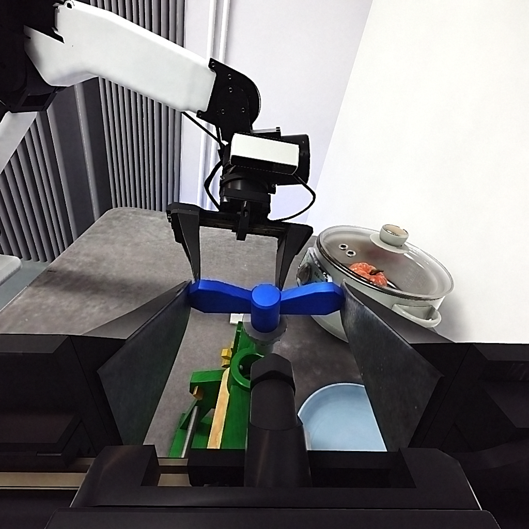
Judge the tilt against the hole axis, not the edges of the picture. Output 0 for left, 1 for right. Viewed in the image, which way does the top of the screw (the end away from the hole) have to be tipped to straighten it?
1

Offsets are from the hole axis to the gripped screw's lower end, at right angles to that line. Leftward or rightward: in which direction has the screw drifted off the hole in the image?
Rightward

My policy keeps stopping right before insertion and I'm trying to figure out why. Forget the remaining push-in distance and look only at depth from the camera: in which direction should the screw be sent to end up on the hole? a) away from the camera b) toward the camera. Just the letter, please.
b

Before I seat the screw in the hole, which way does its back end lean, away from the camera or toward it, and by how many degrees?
Toward the camera, by 16 degrees.

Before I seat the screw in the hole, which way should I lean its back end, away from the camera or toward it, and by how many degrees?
Away from the camera, by 16 degrees.
